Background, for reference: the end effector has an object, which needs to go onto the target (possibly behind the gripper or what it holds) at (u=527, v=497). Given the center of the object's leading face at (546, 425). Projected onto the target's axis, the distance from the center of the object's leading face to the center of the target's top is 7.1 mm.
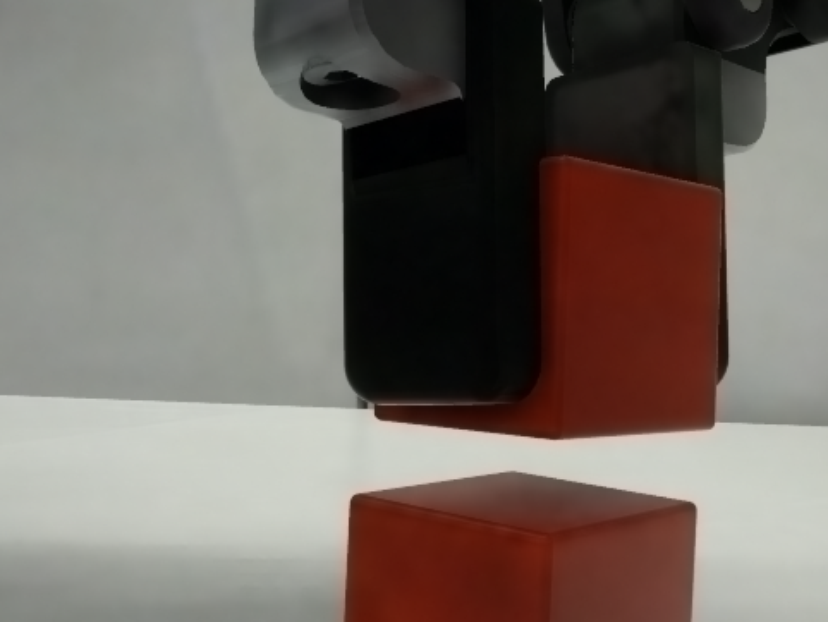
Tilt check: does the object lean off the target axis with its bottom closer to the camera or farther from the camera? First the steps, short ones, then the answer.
If it were straight, the object would be seen about 83° from end-on
It's seen about 86° from end-on
Its back end leans 86 - 83 = 3° farther from the camera, so its bottom points closer to the camera
Answer: closer
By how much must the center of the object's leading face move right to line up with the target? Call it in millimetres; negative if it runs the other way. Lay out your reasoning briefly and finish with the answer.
Bottom at (546, 425), target at (527, 497)
Gap along the axis ≈ 7.1 mm
Pushed straight on, it lands at (542, 493)
Its miss has a component of 15.2 px right
Scale that way ≈ 9.77 px/mm
Offset = 15.2 / 9.77 = 1.6 mm
Answer: -1.6
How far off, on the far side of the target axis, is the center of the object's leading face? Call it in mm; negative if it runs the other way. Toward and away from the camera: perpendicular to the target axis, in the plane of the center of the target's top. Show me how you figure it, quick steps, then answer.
Bottom at (546, 425), target at (527, 497)
Gap along the axis ≈ 7.1 mm
Pushed straight on, it lands at (542, 493)
Its miss has a component of 4.4 px farther from the camera
Scale that way ≈ 1.73 px/mm
Offset = 4.4 / 1.73 = 2.5 mm
Answer: 2.5
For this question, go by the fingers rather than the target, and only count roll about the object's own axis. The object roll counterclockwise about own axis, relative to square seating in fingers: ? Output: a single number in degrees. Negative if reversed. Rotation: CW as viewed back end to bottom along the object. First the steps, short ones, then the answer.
Across its bottom, its midline runs from (460, 416) to (644, 435)
Square in the fingers, that would run from (463, 416) to (641, 435)
So it's rolled about 2° counterclockwise
Answer: 2
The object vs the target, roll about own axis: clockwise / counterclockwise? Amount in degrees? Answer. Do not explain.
clockwise, 4 degrees
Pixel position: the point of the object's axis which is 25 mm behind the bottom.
(554, 185)
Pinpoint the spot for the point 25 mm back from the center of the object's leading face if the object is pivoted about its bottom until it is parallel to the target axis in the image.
(557, 184)
